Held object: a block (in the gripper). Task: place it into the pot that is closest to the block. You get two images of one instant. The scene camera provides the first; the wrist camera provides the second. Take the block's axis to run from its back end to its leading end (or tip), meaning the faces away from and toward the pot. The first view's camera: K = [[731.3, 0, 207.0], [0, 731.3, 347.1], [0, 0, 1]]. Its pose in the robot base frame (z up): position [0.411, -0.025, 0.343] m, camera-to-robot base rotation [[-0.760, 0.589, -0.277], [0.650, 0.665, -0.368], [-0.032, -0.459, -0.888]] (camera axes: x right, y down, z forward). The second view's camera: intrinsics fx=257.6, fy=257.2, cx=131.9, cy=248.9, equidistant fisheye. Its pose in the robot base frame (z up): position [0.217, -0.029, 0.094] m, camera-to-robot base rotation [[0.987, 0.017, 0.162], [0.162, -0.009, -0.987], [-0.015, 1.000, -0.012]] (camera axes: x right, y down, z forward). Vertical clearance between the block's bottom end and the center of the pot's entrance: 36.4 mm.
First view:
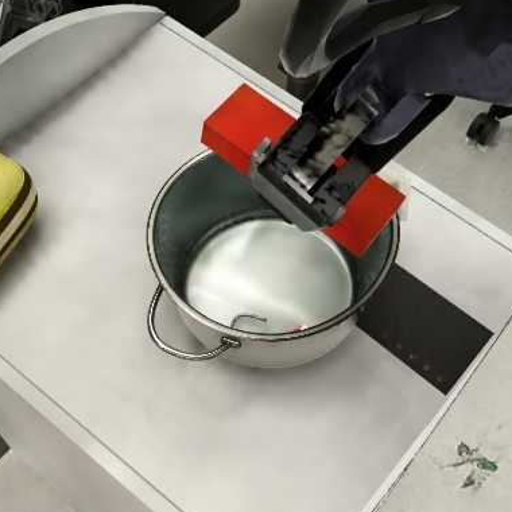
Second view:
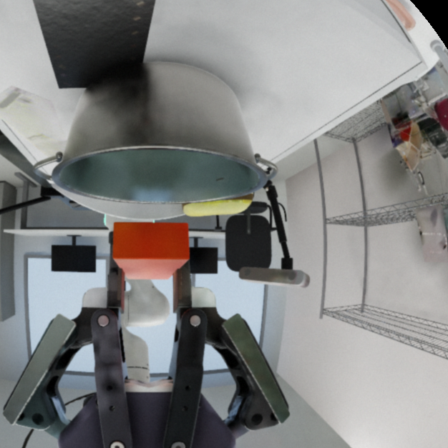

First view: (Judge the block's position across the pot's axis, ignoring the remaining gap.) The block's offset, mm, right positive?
9 mm
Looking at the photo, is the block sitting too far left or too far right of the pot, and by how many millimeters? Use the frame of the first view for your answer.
Too far right, 9 mm
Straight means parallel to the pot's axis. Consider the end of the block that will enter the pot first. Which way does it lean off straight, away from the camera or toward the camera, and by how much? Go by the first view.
Away from the camera, 5.7°
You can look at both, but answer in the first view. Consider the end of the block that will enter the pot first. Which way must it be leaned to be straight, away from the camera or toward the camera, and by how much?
Toward the camera, 5.7°
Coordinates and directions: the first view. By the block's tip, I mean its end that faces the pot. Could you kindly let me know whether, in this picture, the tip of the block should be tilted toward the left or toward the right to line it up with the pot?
The tip should be tilted toward the right.
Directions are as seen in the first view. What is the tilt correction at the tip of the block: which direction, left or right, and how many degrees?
Right, 9.5°
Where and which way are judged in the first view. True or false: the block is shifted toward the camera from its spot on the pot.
False
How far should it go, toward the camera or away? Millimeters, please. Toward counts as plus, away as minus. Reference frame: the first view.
+2 mm
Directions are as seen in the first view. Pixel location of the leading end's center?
(297, 178)
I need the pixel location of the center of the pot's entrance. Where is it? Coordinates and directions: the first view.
(273, 229)
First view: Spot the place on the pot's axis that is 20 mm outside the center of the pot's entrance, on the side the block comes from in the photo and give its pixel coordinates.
(275, 202)
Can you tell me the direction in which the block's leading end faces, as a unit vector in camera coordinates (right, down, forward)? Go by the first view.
[-0.12, 0.35, 0.93]
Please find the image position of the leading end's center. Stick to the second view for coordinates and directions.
(149, 246)
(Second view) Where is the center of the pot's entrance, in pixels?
(159, 184)
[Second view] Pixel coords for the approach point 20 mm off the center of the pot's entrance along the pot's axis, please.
(158, 218)
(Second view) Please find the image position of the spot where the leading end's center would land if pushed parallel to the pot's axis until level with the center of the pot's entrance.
(149, 181)
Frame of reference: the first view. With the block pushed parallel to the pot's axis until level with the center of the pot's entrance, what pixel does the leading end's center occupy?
(291, 228)
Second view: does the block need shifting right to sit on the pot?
yes
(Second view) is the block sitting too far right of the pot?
no
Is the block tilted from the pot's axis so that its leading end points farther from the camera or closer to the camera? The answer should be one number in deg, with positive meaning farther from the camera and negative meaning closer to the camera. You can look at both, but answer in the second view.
11.1
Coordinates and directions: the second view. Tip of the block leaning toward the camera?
No
